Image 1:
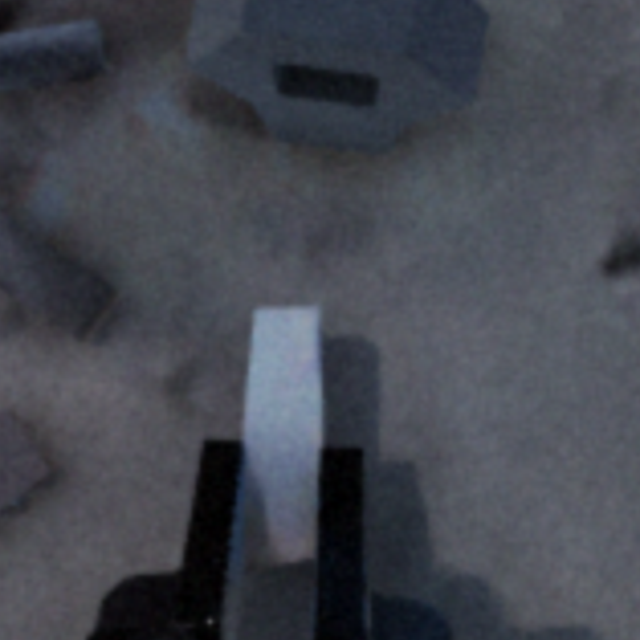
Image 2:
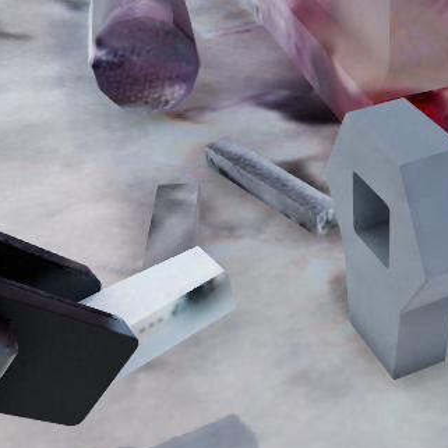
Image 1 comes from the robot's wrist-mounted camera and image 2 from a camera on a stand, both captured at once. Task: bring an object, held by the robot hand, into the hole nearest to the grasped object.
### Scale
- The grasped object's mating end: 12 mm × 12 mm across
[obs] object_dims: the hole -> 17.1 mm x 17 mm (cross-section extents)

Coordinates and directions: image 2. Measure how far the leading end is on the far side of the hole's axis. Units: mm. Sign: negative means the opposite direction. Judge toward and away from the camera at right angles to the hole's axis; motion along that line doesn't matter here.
+1.1
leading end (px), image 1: x=288, y=304
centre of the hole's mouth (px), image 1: x=325, y=86
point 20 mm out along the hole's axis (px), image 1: x=303, y=207
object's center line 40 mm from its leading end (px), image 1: x=280, y=539
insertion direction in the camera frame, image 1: [0.17, -0.98, -0.02]
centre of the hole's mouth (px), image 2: x=370, y=219
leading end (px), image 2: x=219, y=275
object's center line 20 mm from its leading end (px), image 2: x=133, y=321
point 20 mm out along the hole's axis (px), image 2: x=288, y=246
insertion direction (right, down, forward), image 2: [0.90, -0.31, 0.32]
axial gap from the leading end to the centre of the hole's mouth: 35.9 mm
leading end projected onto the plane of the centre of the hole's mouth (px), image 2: x=370, y=227
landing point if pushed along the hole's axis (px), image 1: x=326, y=89
